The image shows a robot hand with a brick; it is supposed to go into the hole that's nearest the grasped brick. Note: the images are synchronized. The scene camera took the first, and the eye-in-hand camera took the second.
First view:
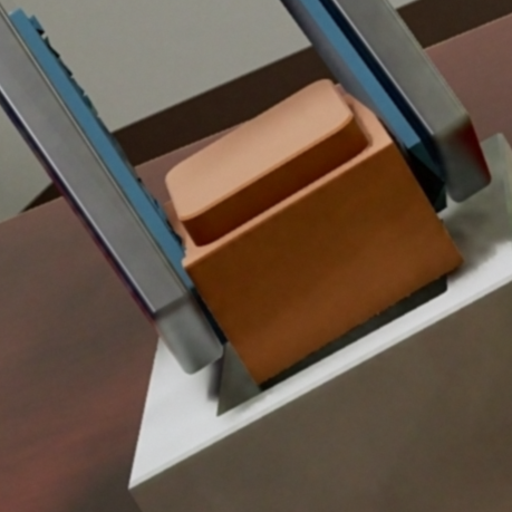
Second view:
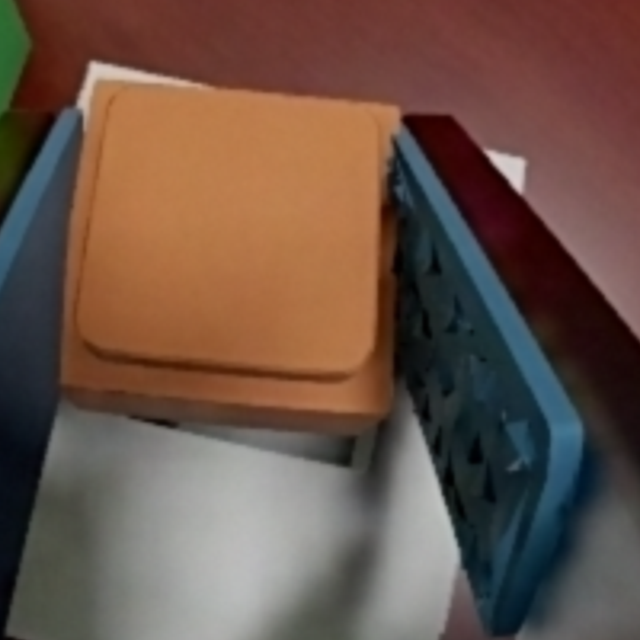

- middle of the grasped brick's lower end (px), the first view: (343, 291)
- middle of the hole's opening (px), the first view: (332, 315)
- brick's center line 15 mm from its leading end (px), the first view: (288, 200)
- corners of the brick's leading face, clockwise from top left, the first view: (230, 317), (425, 201), (465, 262), (257, 386)
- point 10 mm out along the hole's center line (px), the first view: (295, 253)
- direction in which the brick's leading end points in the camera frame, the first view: [0.52, 0.82, 0.26]
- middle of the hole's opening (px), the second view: (254, 296)
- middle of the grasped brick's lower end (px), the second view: (229, 289)
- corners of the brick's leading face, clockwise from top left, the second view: (113, 152), (369, 176), (357, 436), (75, 410)
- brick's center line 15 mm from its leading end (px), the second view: (232, 250)
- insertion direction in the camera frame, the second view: [-0.02, 0.33, 0.94]
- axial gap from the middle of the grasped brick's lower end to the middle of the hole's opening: 2.1 mm
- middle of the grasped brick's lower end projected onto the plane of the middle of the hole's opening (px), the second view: (228, 293)
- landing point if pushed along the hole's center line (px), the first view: (351, 303)
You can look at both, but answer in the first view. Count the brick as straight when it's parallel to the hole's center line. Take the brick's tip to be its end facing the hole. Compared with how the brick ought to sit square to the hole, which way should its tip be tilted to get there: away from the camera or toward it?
Toward it
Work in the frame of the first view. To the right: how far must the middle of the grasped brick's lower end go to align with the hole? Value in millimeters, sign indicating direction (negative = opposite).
-3.0
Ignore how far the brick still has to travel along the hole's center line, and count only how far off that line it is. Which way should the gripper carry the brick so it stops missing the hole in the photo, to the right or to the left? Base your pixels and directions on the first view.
It should carry it to the left.
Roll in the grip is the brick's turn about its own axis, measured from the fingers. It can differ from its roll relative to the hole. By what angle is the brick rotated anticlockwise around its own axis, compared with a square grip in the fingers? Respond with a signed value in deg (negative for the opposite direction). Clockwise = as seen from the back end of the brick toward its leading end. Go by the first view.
-5
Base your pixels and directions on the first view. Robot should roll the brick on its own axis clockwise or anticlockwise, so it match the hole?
clockwise
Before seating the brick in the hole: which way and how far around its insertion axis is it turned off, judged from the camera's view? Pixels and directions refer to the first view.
counterclockwise 8°
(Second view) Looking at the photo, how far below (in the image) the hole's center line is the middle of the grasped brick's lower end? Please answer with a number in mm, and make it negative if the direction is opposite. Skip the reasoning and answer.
-0.3
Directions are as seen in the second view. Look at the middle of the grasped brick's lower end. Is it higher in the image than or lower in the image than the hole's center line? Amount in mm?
higher, 0.3 mm
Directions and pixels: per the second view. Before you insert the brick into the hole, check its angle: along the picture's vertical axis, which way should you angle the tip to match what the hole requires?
Up
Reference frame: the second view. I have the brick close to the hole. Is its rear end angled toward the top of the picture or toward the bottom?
Top
